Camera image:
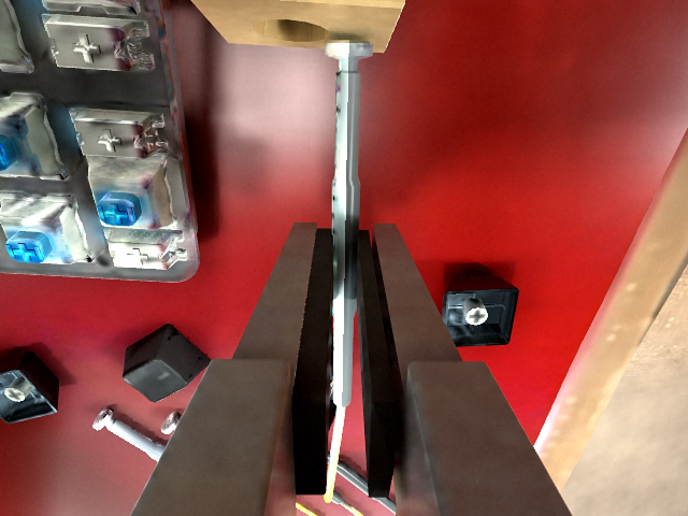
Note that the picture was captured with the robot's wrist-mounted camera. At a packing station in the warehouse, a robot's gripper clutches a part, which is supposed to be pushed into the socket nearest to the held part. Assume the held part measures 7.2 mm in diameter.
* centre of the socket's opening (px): (291, 31)
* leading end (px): (348, 40)
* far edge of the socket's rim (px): (293, 41)
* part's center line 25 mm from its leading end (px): (343, 205)
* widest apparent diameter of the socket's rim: 77 px
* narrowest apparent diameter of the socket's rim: 21 px

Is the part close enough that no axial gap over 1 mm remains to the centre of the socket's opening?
yes
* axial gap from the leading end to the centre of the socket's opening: 0.7 mm
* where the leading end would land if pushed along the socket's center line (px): (349, 35)

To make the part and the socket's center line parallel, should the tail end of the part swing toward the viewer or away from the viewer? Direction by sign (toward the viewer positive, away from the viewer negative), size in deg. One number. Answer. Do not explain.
12

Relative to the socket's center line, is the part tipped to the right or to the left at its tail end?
right

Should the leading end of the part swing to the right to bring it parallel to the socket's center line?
yes
